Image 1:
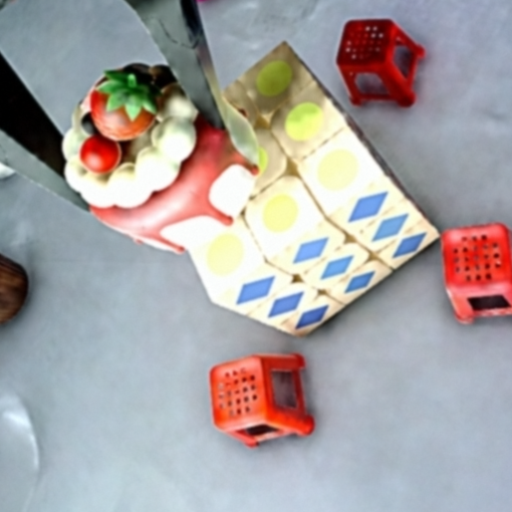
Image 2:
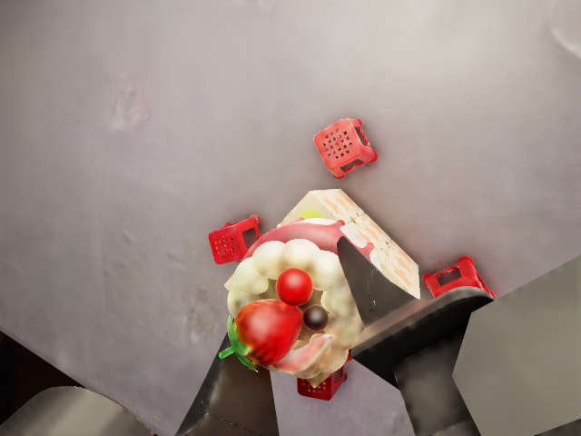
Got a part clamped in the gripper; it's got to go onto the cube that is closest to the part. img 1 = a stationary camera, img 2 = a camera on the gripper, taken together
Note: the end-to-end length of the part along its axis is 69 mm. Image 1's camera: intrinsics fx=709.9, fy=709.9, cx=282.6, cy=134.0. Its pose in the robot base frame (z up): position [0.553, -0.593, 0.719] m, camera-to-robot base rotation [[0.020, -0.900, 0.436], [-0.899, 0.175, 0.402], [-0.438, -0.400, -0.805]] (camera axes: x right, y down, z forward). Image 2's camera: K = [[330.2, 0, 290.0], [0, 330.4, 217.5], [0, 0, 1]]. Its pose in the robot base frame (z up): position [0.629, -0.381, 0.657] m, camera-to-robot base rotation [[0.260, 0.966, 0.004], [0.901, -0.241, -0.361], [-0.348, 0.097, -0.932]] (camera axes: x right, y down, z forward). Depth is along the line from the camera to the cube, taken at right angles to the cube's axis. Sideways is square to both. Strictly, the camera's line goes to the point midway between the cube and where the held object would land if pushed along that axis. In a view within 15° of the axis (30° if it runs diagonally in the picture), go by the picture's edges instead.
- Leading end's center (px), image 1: [189, 171]
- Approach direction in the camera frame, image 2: [0.35, -0.10, 0.93]
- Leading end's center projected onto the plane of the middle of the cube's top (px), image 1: [217, 190]
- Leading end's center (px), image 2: [321, 282]
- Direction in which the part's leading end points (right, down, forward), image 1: [0.44, 0.40, 0.80]
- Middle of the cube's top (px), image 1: [251, 162]
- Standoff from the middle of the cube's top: 23.3 mm
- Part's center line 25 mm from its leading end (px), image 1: [153, 148]
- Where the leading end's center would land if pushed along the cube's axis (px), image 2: [331, 271]
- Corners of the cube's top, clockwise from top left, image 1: [141, 152], [286, 37], [385, 174], [211, 303]
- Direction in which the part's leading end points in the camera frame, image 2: [0.34, -0.10, 0.93]
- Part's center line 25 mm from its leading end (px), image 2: [307, 297]
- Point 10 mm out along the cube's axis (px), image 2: [306, 298]
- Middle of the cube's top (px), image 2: [311, 292]
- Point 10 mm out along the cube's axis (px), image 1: [240, 153]
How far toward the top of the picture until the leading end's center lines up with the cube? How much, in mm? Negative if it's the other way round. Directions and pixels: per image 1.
18.4
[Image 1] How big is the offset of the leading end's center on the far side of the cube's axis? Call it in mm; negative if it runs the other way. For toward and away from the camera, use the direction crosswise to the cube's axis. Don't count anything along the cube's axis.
6.0
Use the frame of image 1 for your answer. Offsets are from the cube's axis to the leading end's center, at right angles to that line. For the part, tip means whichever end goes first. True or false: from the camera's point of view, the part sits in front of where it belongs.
False
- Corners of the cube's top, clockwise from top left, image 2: [309, 189], [422, 302], [313, 390], [222, 284]
